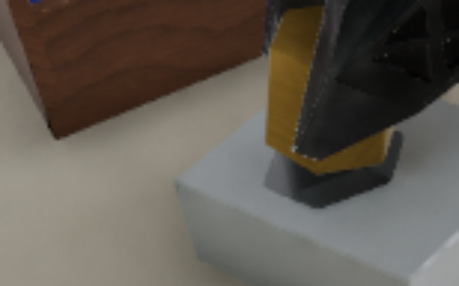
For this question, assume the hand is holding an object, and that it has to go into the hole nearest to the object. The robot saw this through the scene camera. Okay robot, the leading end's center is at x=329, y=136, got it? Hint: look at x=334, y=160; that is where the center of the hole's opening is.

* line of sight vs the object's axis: 53.9 degrees
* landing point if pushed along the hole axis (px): x=335, y=159
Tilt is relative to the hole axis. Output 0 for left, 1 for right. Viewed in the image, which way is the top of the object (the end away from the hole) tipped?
1
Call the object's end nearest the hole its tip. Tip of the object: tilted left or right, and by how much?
Left by 14.9°
